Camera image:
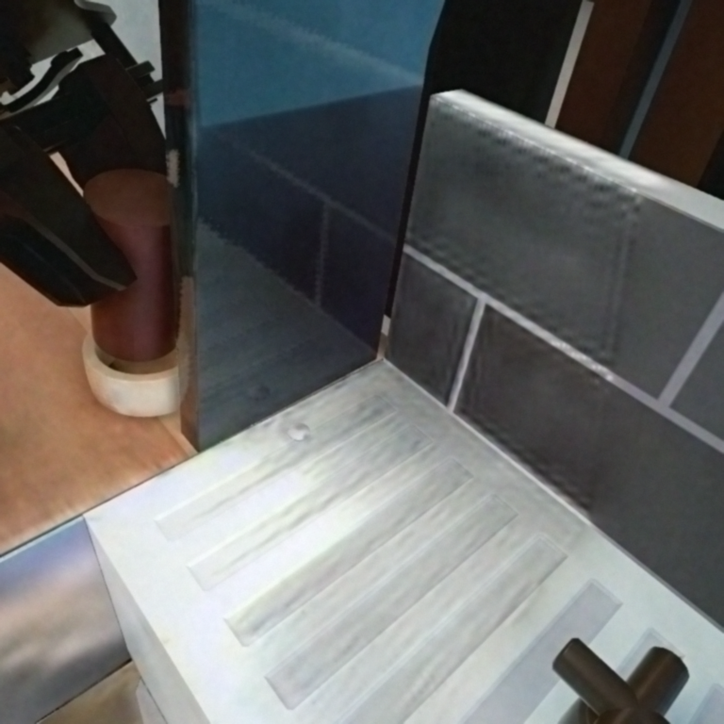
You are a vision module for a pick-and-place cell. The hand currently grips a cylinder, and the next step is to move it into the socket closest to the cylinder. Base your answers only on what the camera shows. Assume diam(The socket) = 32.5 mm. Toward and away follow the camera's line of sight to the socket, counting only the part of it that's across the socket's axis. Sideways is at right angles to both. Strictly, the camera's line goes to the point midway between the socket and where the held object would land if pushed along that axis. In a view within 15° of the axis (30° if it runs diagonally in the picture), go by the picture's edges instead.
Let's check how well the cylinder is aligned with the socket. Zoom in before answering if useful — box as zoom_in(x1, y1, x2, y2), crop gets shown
zoom_in(0, 130, 330, 460)
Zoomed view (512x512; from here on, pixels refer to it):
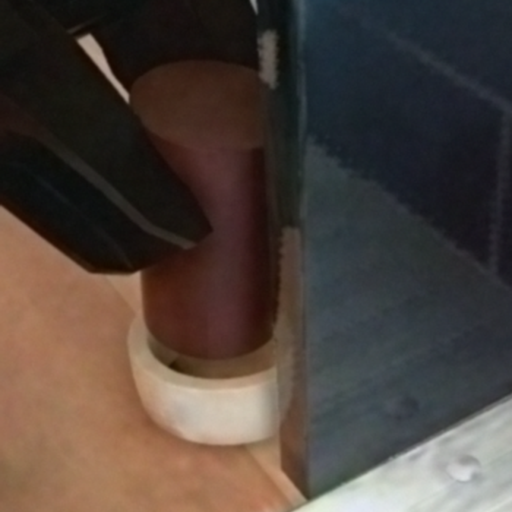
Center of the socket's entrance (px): (229, 326)
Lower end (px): (214, 312)
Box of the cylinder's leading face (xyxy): [142, 268, 281, 360]
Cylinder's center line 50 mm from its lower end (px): (216, 106)
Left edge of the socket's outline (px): (146, 337)
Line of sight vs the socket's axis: 51°
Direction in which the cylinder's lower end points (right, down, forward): [-0.27, 0.67, 0.69]
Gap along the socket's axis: 5.9 mm
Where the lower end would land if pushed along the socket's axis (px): (217, 334)
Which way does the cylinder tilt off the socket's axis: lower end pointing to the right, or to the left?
Left
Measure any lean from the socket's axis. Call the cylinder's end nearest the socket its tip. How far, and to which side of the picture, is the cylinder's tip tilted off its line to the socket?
7° to the left
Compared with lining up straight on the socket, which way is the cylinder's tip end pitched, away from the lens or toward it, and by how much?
Away from the lens, 8°
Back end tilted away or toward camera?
toward
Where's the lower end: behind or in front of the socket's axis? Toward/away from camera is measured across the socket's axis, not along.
In front
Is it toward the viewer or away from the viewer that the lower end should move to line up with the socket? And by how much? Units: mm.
Away, 2.1 mm
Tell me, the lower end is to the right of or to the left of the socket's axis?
Left
